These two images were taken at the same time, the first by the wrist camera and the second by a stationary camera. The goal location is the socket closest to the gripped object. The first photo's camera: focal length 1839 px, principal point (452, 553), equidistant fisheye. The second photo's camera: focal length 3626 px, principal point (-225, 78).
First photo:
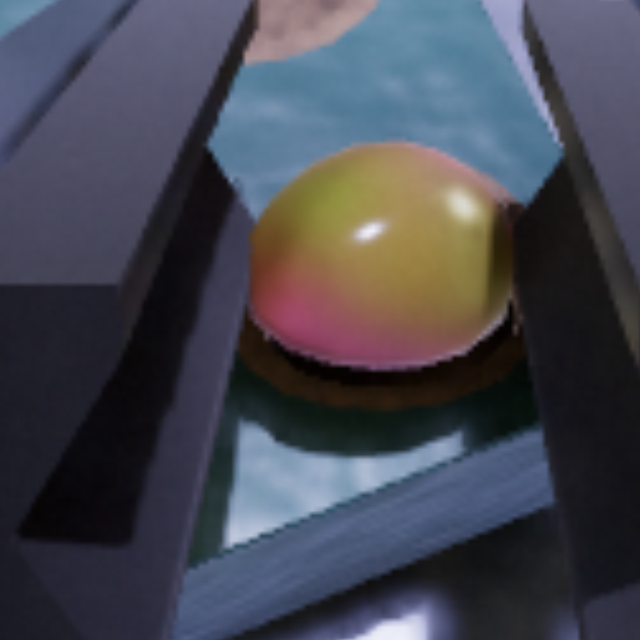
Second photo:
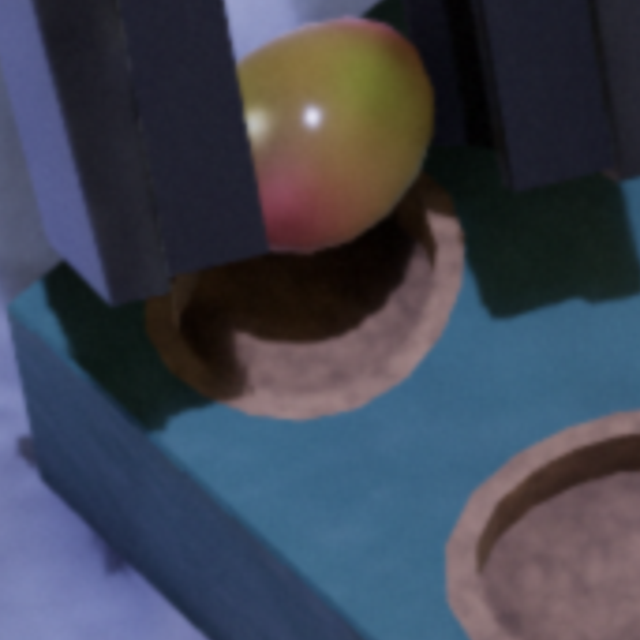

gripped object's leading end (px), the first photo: (372, 278)
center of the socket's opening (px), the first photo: (392, 285)
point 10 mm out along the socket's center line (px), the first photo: (408, 230)
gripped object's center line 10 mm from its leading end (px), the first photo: (411, 211)
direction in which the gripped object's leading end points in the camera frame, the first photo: [-0.30, 0.32, 0.90]
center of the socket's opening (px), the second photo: (306, 277)
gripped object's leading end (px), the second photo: (316, 145)
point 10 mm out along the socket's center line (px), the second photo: (302, 209)
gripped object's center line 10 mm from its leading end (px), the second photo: (294, 86)
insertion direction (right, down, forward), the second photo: [0.15, 0.56, 0.81]
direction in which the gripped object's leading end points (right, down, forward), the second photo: [0.29, 0.46, 0.84]
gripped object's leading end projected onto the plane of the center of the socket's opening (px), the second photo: (320, 221)
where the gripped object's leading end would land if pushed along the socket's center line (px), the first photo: (356, 336)
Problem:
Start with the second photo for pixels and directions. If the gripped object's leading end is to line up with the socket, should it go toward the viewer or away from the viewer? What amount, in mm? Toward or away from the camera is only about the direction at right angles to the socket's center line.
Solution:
toward, 5.1 mm
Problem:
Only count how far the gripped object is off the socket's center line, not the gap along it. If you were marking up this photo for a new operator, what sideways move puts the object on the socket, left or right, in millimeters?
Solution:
Left, 1.4 mm
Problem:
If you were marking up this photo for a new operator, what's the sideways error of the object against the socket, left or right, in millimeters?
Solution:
Right, 1.4 mm
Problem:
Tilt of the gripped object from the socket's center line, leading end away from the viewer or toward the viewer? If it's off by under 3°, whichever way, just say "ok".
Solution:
away
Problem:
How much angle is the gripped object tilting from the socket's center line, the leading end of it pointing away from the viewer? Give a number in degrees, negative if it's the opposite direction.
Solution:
6
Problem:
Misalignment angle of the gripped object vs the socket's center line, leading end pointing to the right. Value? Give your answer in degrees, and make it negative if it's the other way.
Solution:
8
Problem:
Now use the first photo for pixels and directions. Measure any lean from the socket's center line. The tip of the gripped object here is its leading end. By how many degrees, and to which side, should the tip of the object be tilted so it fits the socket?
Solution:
8° to the right
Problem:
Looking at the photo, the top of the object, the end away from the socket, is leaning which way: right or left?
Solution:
right
